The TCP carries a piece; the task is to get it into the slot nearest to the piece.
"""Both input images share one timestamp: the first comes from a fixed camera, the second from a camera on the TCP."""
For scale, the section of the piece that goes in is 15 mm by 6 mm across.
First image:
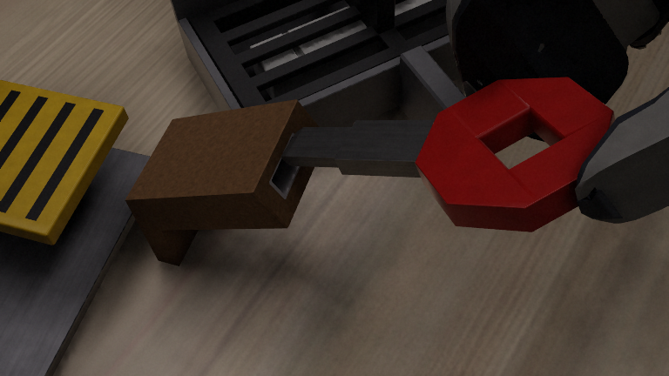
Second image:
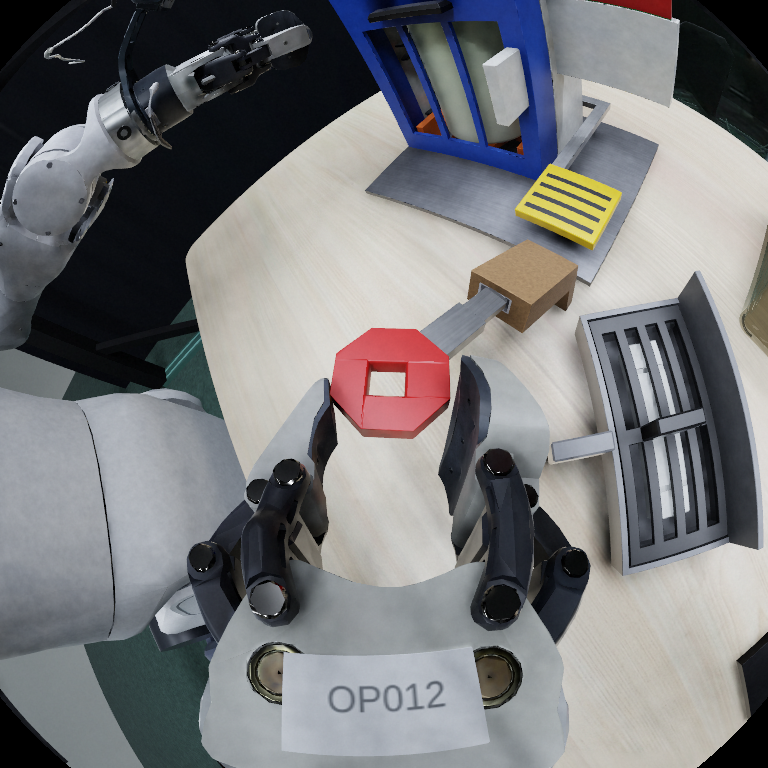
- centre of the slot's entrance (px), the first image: (289, 165)
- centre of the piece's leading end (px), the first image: (289, 146)
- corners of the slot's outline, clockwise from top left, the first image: (292, 135), (305, 151), (285, 196), (271, 180)
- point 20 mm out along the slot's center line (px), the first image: (345, 160)
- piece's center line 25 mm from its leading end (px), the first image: (366, 147)
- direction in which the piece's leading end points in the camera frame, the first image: [-0.84, -0.04, 0.54]
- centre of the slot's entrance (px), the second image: (494, 297)
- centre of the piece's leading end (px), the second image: (499, 294)
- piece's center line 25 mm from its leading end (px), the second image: (463, 322)
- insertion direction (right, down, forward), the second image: [0.75, -0.54, 0.39]
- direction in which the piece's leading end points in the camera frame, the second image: [0.75, -0.59, 0.29]
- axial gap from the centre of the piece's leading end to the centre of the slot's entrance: 2 mm
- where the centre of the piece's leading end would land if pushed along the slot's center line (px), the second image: (501, 293)
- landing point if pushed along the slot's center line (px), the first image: (283, 146)

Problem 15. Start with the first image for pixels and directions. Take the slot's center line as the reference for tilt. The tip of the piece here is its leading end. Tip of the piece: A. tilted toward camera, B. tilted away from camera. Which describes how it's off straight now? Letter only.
A

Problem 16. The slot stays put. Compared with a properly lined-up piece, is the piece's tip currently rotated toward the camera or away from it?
The tip is rotated 4° toward the camera.

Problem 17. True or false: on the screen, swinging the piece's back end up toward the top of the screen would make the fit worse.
False

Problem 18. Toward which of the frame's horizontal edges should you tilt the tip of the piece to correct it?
Toward the bottom edge

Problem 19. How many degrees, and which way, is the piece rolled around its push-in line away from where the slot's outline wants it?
7° clockwise.

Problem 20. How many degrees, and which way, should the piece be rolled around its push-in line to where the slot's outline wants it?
7° counterclockwise.

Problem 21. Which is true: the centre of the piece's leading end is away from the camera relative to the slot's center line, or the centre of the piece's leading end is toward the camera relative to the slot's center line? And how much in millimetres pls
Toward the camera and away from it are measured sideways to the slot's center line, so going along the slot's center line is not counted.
1 mm toward

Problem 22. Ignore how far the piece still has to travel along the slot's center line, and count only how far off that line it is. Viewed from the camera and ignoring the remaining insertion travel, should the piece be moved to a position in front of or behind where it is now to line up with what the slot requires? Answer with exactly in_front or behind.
behind

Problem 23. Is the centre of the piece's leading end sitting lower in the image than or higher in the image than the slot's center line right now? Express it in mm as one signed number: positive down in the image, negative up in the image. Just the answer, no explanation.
-5

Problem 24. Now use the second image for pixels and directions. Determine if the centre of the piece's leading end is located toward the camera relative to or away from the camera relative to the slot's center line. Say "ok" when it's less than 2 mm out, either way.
toward

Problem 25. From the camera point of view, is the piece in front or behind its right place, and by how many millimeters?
In front, 6 mm
